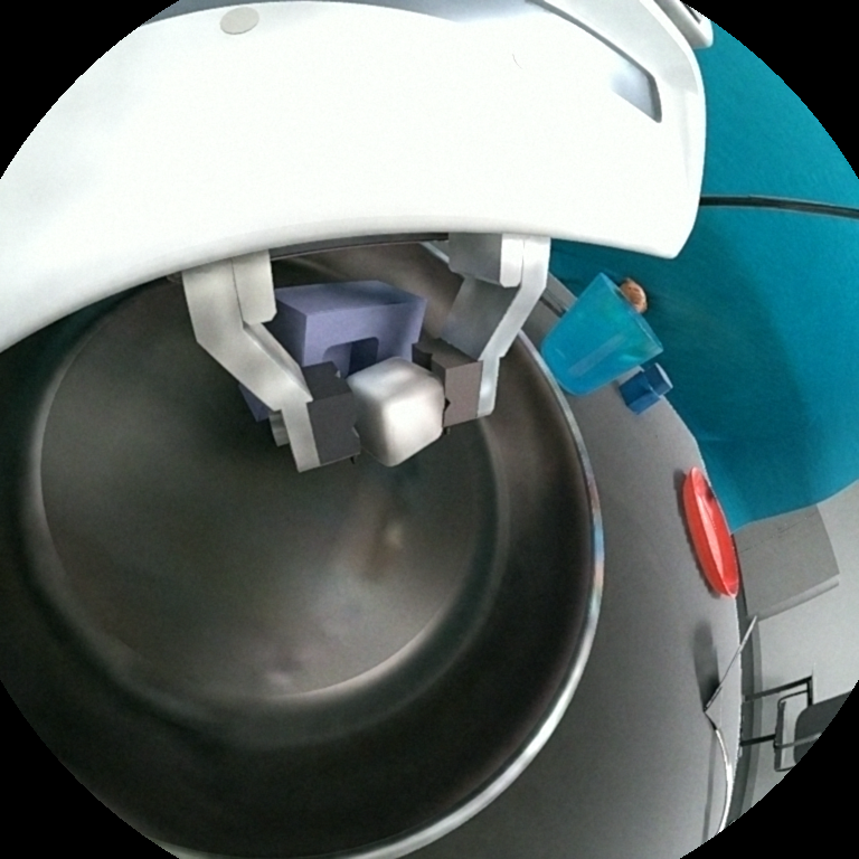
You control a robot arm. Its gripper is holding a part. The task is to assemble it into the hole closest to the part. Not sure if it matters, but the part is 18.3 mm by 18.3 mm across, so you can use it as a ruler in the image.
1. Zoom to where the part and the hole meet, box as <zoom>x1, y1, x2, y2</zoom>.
<zoom>270, 300, 440, 470</zoom>
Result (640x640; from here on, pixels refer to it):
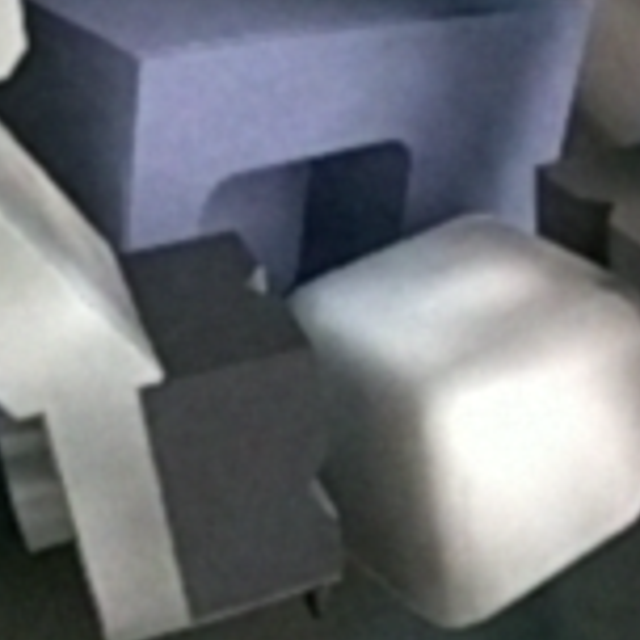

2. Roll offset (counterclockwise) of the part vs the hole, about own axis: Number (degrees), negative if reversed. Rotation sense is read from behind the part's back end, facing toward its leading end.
10.3

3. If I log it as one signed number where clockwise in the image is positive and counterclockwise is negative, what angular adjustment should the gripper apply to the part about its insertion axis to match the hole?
10.3°
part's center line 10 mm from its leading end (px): x=475, y=418
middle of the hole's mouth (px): x=301, y=277
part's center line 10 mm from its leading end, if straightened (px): x=482, y=425
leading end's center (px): x=376, y=354

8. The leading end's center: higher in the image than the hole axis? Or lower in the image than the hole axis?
lower

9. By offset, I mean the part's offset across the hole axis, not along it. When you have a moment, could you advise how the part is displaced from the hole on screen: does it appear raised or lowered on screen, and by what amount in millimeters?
Lowered, 1.5 mm

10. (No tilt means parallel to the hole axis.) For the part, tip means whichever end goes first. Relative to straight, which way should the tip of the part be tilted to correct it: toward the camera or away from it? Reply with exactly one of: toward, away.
toward
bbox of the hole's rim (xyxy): [185, 133, 417, 429]
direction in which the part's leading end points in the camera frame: [-0.72, -0.46, 0.52]
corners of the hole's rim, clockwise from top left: x=202, y=179, x=417, y=133, x=380, y=356, x=185, y=429
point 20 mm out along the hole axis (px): x=505, y=411
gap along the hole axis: 9.0 mm
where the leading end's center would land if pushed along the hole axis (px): x=291, y=297
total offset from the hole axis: 1.6 mm
